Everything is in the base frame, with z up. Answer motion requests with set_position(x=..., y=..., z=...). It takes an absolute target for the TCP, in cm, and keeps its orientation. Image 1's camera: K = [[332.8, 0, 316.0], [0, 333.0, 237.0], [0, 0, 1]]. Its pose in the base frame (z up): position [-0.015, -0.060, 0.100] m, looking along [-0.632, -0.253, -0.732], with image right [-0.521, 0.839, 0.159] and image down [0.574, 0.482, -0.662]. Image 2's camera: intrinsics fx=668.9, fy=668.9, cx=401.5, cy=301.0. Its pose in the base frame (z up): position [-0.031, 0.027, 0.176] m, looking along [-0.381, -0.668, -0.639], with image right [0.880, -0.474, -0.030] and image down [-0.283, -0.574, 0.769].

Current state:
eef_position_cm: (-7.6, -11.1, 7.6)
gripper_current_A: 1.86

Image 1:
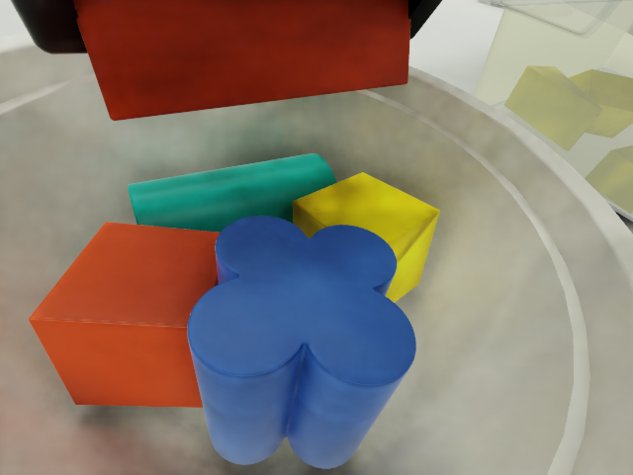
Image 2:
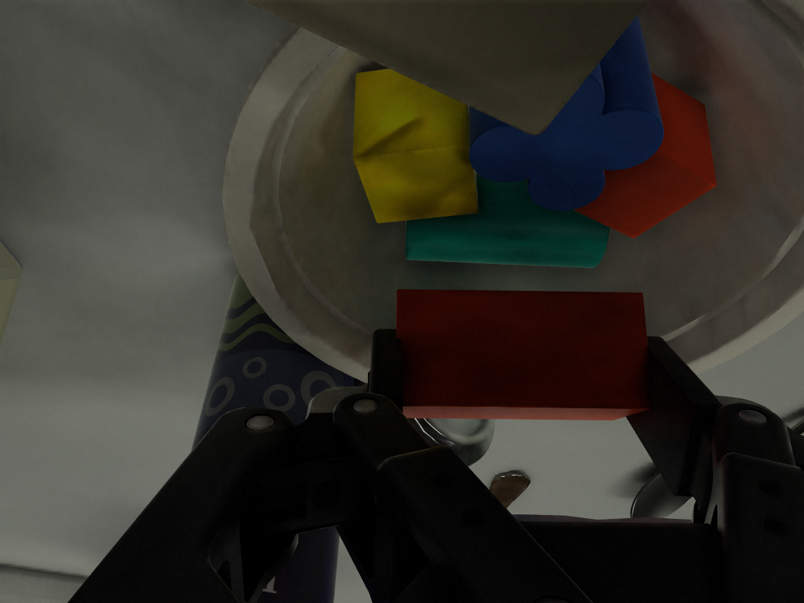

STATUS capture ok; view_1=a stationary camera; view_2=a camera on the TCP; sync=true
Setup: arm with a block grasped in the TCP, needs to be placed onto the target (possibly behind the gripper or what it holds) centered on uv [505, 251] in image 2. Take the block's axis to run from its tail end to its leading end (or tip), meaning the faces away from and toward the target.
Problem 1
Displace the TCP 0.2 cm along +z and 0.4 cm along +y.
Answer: set_position(x=-7.6, y=-10.7, z=7.8)

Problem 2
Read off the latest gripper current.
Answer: 1.86 A
